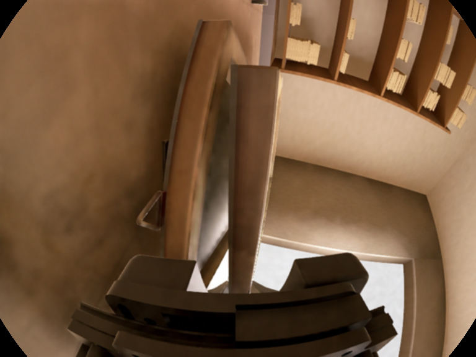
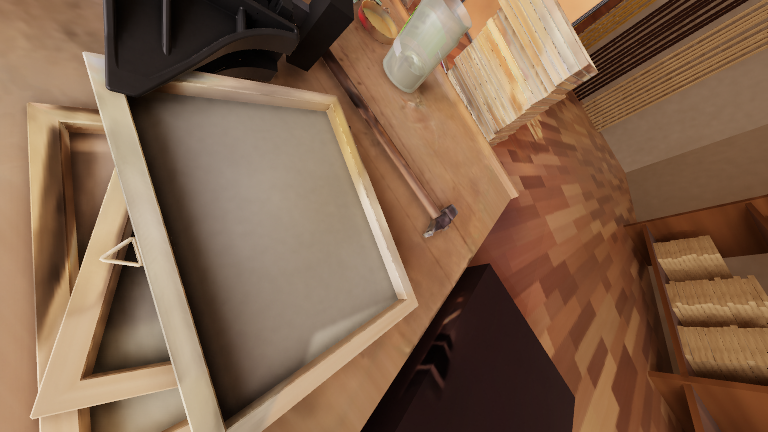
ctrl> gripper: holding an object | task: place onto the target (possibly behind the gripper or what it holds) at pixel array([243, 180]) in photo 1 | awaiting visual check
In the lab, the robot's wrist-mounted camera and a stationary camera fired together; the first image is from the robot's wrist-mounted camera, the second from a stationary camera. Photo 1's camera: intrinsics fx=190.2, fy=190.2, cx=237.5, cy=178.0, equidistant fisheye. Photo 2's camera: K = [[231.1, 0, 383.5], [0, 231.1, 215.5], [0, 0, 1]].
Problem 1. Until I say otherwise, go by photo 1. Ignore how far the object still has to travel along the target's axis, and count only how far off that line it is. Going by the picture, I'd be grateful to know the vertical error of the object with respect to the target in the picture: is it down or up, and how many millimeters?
Up, 14 mm
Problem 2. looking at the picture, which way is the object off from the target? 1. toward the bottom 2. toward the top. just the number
2
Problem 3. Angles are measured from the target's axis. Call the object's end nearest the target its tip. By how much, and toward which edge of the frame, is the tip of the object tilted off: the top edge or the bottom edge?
4° toward the bottom edge
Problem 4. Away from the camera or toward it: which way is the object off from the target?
away
